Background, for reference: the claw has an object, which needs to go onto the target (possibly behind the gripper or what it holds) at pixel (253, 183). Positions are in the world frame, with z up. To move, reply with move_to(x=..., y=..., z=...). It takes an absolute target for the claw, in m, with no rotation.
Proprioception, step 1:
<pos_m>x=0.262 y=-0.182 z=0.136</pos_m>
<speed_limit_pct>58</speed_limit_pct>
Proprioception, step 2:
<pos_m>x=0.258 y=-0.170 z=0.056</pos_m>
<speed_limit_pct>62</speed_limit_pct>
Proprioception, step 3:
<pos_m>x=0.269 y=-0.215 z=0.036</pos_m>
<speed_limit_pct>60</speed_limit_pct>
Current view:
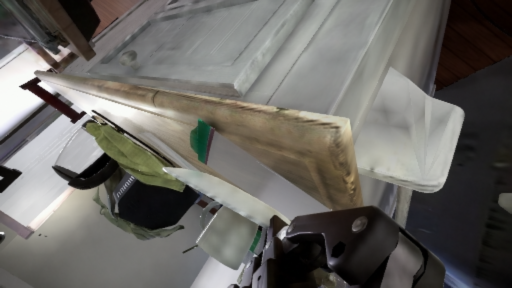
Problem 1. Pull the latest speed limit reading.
60%
